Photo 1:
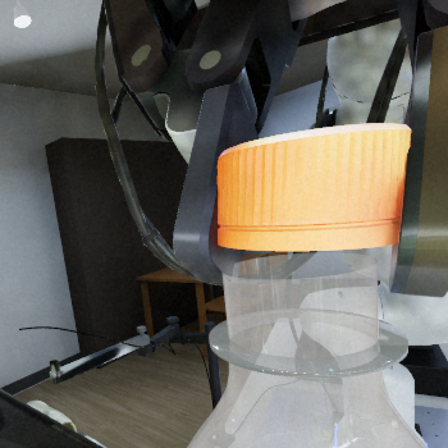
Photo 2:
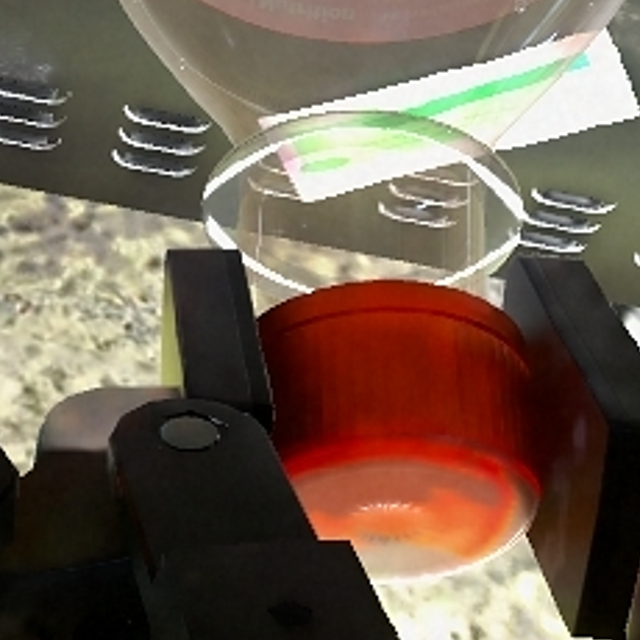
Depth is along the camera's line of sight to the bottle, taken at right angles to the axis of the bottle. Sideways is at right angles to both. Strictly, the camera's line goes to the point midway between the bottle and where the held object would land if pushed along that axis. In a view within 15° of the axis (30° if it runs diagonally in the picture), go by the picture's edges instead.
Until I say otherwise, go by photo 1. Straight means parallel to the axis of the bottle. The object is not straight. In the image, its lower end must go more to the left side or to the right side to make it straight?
right
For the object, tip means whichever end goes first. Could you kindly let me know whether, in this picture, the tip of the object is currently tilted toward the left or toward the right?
The tip is tilted toward the left.
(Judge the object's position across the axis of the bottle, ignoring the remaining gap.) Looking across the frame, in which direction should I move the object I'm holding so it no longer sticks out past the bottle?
To the left.
